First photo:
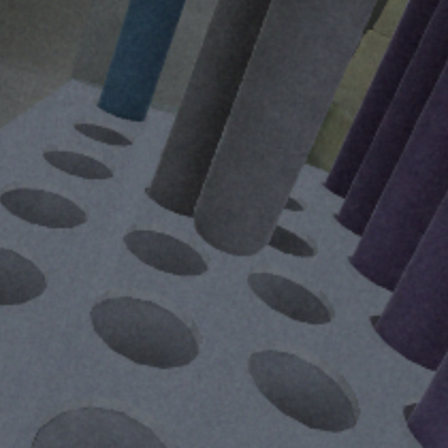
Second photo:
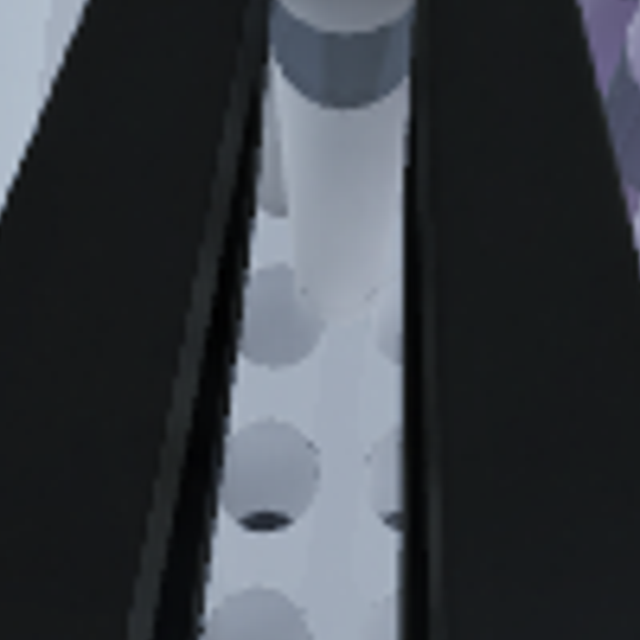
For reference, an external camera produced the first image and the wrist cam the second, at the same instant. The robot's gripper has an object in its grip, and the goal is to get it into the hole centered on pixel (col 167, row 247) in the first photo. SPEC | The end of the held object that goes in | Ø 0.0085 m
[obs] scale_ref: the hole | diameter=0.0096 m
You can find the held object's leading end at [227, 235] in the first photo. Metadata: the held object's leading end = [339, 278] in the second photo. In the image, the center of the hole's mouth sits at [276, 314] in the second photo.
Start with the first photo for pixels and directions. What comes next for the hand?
Swing the object's back end 8° away from the camera, pivoting on its bottom. Move the object 0.0054 m left and 0.0033 m toward the camera. Then slide it straight in.
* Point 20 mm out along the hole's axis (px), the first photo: [234, 70]
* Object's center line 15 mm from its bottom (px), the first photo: [277, 113]
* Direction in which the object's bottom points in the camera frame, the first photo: [-0.28, 0.87, 0.41]
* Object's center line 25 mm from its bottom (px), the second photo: [340, 235]
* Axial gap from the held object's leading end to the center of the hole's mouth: 0.0024 m
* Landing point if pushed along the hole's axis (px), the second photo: [338, 285]
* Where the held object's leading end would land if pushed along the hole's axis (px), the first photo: [219, 254]
